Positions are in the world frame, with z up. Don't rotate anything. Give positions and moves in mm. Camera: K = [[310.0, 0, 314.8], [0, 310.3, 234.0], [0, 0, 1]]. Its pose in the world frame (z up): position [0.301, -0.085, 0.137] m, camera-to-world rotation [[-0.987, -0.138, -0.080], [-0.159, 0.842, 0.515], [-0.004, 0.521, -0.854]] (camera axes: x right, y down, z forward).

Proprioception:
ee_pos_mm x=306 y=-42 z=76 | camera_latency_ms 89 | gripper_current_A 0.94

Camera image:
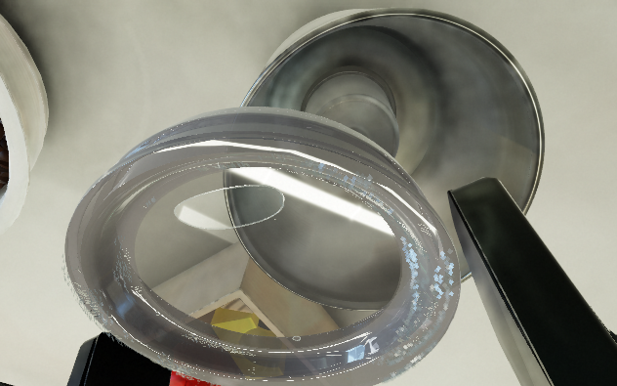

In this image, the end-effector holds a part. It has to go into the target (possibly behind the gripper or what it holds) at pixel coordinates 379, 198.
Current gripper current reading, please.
0.94 A
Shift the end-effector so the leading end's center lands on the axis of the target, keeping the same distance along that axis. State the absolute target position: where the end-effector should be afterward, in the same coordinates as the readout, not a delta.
x=282 y=-58 z=76
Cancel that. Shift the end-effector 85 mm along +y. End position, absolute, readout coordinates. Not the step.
x=306 y=43 z=76
